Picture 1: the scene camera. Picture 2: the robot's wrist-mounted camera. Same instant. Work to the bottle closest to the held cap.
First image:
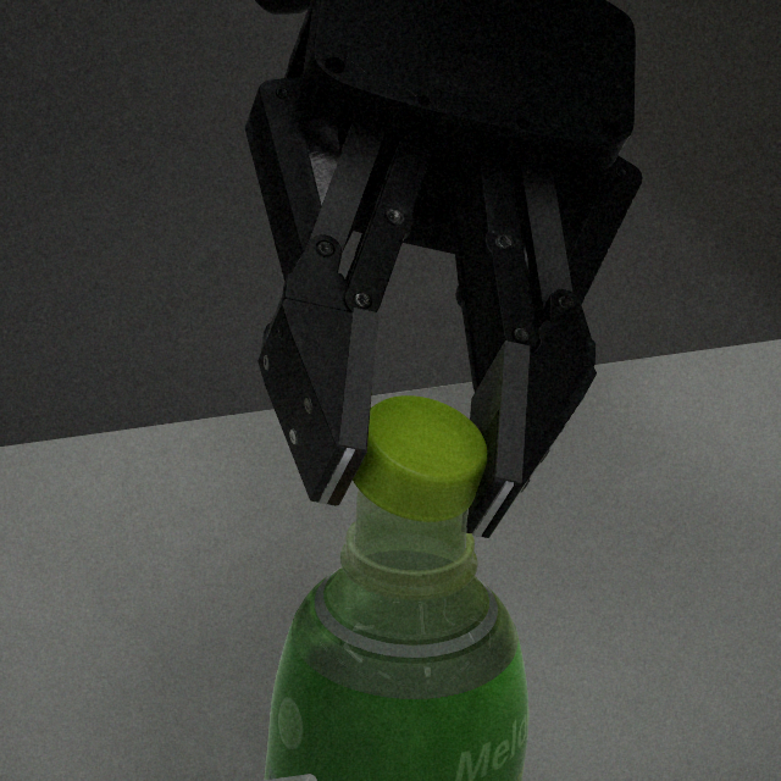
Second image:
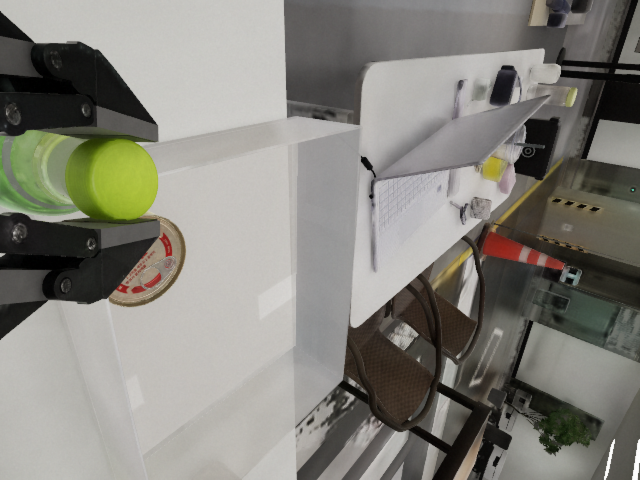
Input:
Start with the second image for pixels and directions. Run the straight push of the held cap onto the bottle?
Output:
No. Tilt the held cap's rear end 15° toward the bottom of the picture and 6° nearer to the camera, pivoting on its leading end. Shift the held cap 0.5 mm toward the top of the picture. Then push it straight on.
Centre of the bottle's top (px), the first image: (412, 500)
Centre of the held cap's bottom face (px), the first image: (412, 475)
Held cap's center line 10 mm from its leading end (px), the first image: (424, 443)
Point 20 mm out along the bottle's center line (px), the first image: (417, 424)
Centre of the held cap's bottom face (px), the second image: (105, 179)
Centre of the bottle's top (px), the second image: (96, 174)
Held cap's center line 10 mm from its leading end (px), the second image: (123, 180)
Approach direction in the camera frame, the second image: [-0.78, -0.30, 0.55]
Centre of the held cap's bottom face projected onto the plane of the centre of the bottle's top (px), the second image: (96, 175)
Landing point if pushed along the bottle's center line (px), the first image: (410, 500)
